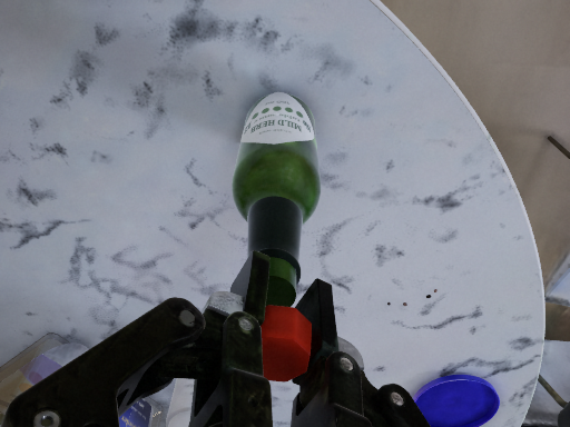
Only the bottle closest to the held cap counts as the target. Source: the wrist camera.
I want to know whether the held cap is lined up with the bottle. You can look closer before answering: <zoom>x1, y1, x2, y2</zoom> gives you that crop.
<zoom>180, 240, 330, 390</zoom>
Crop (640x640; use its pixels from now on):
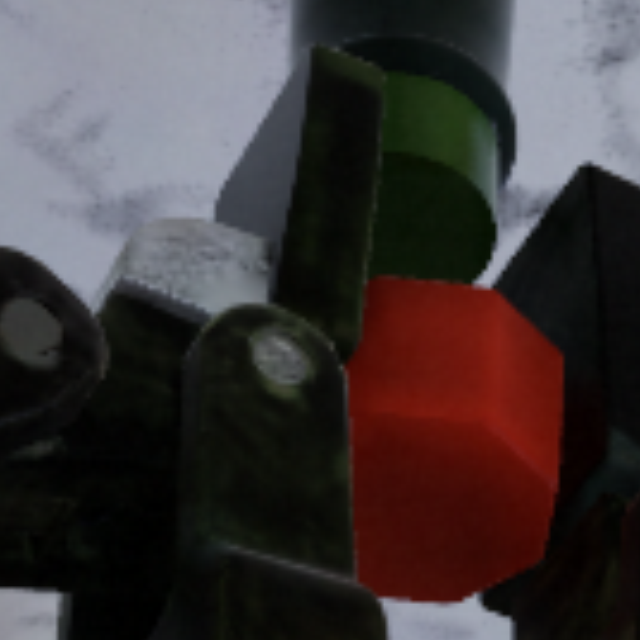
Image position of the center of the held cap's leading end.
(419, 380)
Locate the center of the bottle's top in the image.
(389, 234)
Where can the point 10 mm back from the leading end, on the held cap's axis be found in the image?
(414, 470)
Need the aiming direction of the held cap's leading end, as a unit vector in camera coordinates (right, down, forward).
[0.03, -0.53, 0.84]
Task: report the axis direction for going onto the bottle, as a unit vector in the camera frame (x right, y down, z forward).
[0.01, -0.54, 0.84]
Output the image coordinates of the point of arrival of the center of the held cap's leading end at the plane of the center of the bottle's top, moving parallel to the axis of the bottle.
(424, 221)
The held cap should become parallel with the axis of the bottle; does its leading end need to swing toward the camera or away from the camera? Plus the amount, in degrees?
Toward, 0.3°
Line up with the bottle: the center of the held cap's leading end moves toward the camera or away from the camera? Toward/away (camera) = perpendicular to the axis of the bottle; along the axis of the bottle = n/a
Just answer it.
Away
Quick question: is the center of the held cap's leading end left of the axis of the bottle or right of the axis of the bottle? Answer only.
Right
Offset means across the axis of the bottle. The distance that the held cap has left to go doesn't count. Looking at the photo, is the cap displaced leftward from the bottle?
No
